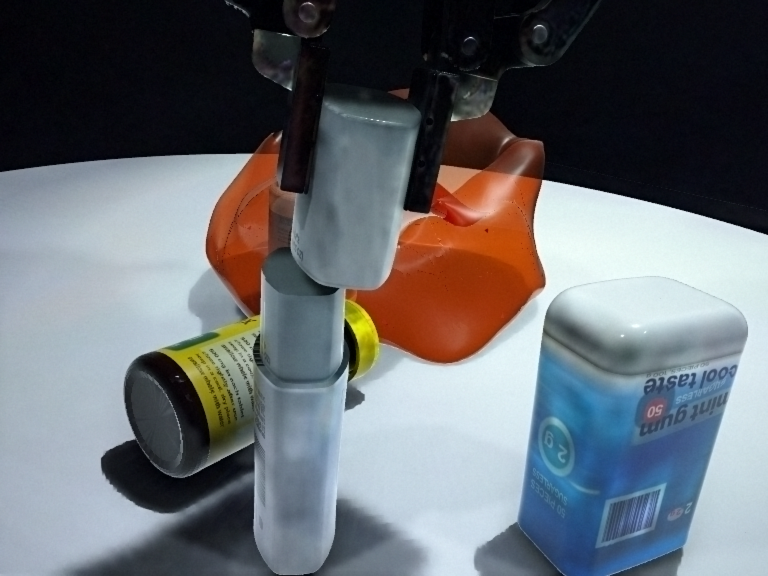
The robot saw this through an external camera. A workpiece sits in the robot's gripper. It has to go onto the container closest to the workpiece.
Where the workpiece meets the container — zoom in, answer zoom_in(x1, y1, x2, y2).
zoom_in(150, 20, 490, 360)
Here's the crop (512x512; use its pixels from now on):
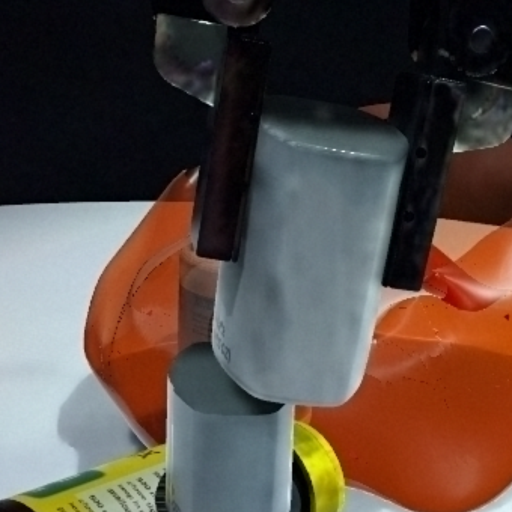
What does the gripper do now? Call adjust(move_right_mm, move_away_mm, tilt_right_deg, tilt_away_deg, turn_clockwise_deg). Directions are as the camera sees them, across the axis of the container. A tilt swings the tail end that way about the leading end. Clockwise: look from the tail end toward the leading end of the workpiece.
adjust(-10.8, -0.3, -5, 4, 0)
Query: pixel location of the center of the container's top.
(232, 373)
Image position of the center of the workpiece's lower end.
(288, 351)
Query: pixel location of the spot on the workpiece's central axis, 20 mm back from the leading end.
(304, 256)
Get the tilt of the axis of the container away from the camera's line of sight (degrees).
68.5°
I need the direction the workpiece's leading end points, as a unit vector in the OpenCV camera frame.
[-0.18, 0.88, 0.44]
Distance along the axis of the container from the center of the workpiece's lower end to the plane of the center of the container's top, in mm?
5 mm
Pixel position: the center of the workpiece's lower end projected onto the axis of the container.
(233, 348)
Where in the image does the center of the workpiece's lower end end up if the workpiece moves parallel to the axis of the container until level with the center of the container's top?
(286, 376)
